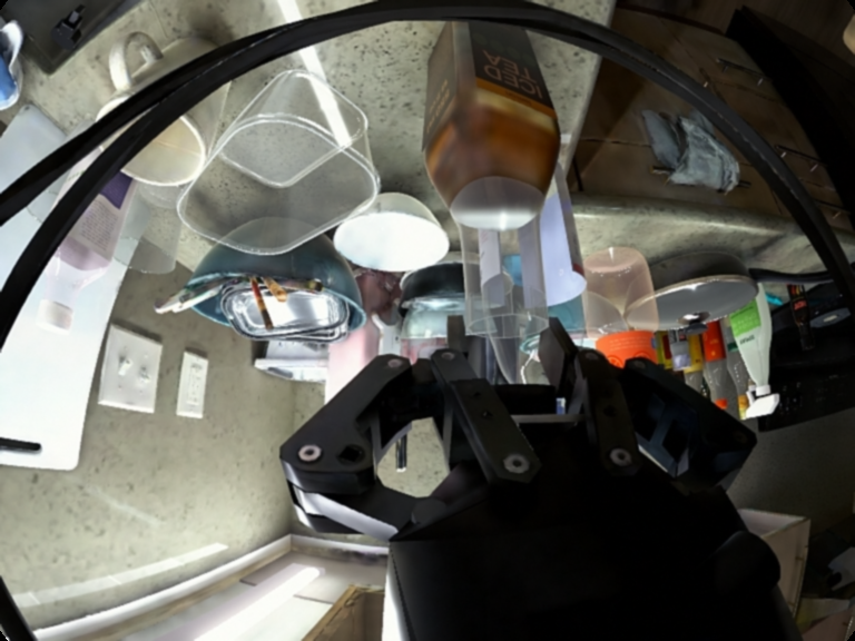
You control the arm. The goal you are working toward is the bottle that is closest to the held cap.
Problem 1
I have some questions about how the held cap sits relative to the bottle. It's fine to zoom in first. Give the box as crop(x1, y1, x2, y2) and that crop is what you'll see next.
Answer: crop(440, 290, 590, 440)
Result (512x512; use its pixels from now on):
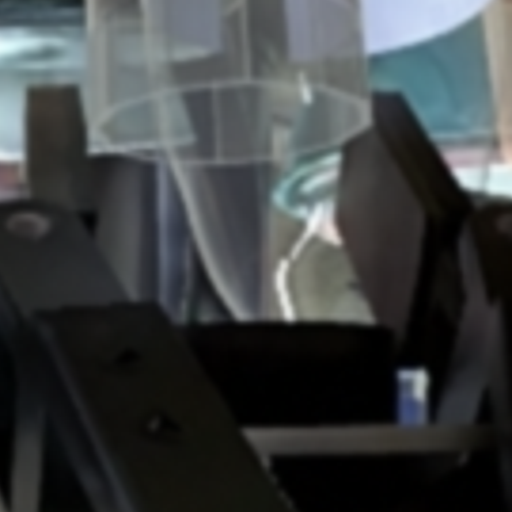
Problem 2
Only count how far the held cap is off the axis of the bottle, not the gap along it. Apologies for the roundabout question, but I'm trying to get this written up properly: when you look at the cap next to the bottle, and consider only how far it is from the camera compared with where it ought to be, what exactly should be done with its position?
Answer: Move it closer to the camera
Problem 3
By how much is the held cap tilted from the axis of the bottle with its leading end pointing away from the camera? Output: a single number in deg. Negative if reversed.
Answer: -1.6
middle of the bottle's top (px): (231, 126)
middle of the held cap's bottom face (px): (233, 338)
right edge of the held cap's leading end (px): (397, 332)
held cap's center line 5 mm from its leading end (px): (233, 378)
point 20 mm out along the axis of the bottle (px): (238, 289)
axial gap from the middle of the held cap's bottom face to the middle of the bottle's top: 24.8 mm
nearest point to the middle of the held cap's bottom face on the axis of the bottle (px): (239, 330)
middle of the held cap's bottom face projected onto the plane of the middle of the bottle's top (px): (226, 143)
